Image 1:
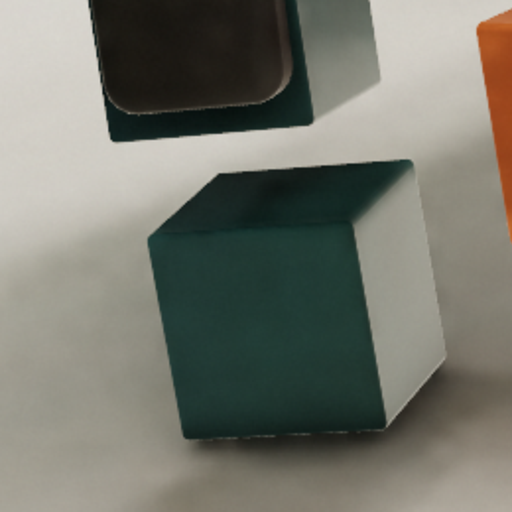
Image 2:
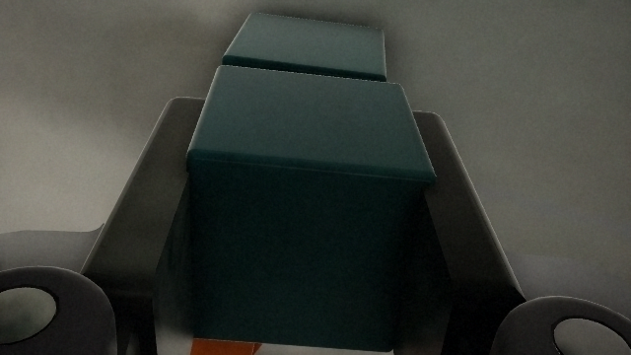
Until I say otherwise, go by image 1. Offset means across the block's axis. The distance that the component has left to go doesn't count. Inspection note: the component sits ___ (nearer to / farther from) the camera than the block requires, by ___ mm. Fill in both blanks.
Farther from, 2.5 mm
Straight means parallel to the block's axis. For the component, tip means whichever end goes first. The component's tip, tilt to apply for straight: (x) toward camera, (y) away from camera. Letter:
y
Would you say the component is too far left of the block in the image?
Yes
